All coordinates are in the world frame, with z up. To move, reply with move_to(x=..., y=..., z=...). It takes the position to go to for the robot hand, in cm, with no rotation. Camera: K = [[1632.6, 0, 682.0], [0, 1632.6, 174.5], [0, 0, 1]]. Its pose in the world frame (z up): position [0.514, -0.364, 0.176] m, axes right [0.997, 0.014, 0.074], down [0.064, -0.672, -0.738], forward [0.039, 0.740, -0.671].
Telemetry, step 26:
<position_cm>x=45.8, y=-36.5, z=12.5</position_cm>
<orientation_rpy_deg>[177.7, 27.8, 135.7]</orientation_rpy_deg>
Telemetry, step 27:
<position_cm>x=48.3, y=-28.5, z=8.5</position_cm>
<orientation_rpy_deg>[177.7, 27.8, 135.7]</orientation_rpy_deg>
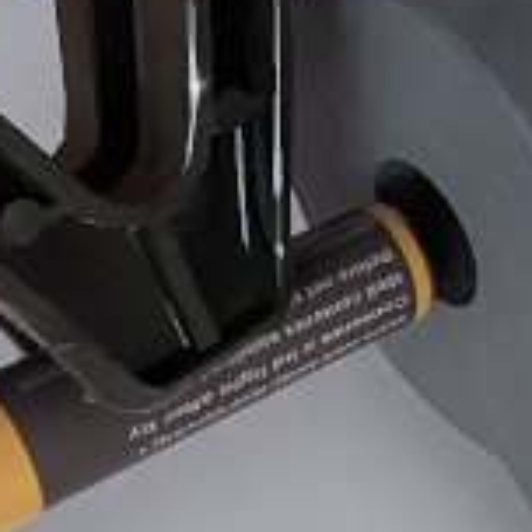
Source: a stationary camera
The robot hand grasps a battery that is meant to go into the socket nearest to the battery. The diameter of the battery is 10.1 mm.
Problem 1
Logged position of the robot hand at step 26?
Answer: x=45.8, y=-36.5, z=12.5
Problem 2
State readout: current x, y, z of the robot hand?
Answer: x=48.3, y=-28.5, z=8.5
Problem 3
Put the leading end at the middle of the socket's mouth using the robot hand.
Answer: move_to(x=48.5, y=-28.5, z=8.8)
